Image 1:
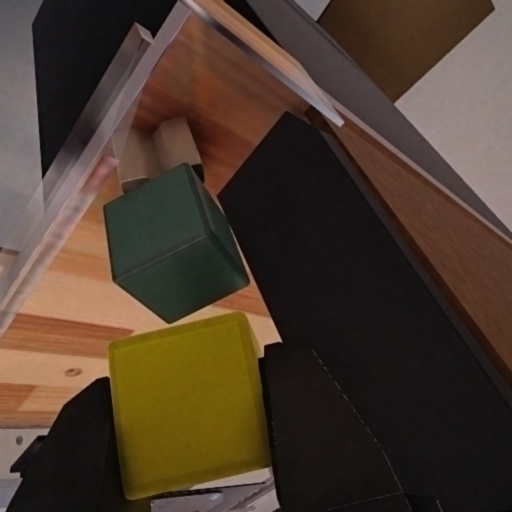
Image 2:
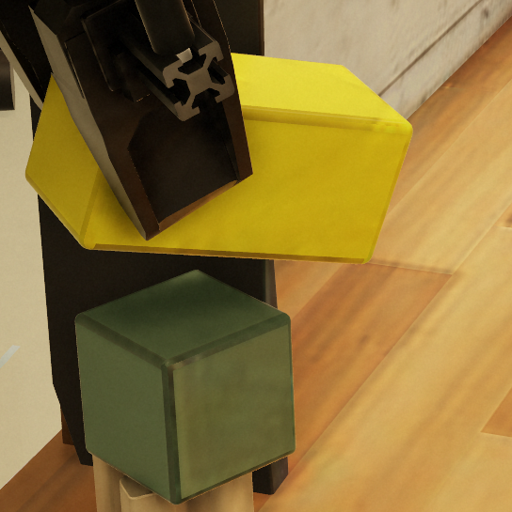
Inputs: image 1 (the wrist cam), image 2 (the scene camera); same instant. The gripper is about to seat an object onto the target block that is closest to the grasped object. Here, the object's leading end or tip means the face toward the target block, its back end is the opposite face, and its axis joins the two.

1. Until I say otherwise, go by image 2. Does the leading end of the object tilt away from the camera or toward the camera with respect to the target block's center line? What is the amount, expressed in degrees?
0.7° toward
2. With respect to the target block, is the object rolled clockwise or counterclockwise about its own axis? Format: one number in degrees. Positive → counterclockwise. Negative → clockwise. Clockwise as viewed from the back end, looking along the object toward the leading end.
-11.9
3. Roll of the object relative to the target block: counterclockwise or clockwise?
Clockwise
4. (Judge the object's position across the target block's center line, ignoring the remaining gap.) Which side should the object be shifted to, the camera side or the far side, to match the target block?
The camera side, 1 mm.
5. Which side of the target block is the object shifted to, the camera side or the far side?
The far side, 1 mm.
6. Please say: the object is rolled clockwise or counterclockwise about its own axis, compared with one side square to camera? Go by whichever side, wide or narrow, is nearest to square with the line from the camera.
Counterclockwise
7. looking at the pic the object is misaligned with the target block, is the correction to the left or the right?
to the left
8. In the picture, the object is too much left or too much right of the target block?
Too much right
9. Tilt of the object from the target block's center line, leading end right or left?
Left
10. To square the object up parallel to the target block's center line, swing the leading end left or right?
Right
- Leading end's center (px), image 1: [202, 345]
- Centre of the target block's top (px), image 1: [187, 284]
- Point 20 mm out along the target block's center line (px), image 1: [204, 347]
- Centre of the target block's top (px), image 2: [182, 313]
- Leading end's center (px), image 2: [198, 224]
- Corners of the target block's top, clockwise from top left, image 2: [70, 312], [197, 265], [294, 313], [165, 365]
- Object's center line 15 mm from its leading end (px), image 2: [220, 150]
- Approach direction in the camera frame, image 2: [0.03, 0.90, 0.43]
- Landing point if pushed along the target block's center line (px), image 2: [203, 310]
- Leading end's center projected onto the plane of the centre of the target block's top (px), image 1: [188, 293]
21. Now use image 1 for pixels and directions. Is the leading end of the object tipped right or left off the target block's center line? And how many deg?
4.7° right
